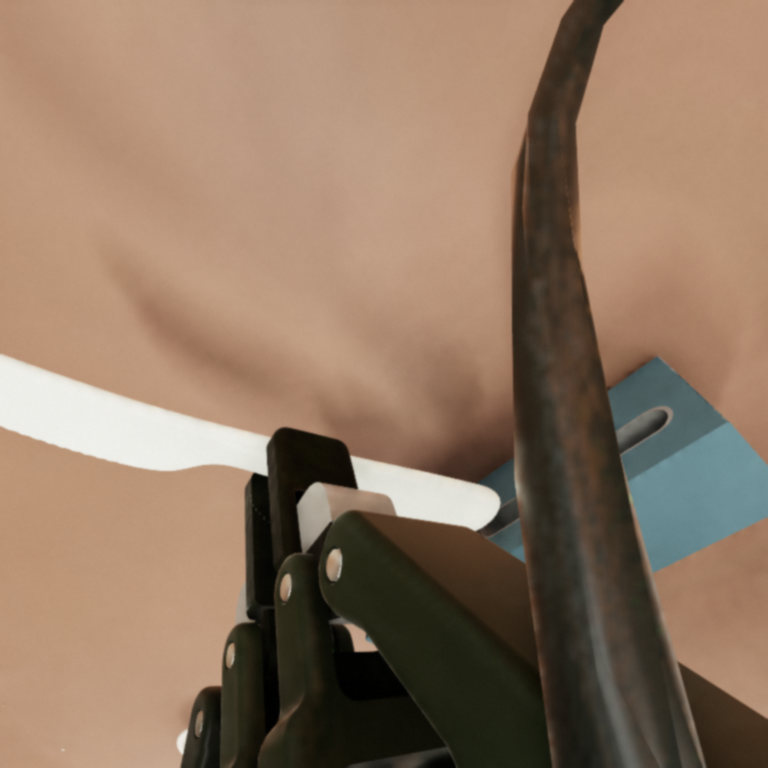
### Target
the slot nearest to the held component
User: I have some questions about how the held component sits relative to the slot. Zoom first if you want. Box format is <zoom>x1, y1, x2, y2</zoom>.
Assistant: <zoom>300, 370, 590, 660</zoom>
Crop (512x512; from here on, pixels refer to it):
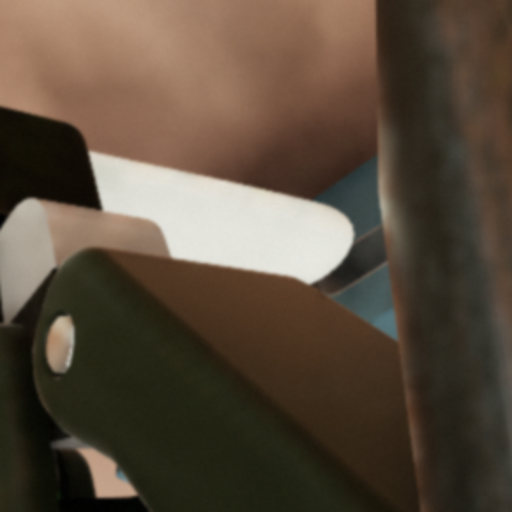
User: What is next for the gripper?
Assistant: Tilt the held component's rear end 16° toward the top of the picture and 8° away from the viewer, pivoting on its leading end. Move the held component 4 mm toward the top of the picture and 3 mm away from the viewer. Then push it straight in.
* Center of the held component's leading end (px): x=335, y=259
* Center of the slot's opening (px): x=365, y=255
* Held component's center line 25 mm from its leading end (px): x=237, y=233
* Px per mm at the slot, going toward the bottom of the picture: 4.8
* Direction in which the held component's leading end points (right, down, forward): [0.83, 0.33, 0.45]
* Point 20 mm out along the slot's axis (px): x=300, y=205
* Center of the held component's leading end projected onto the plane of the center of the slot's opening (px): x=361, y=279
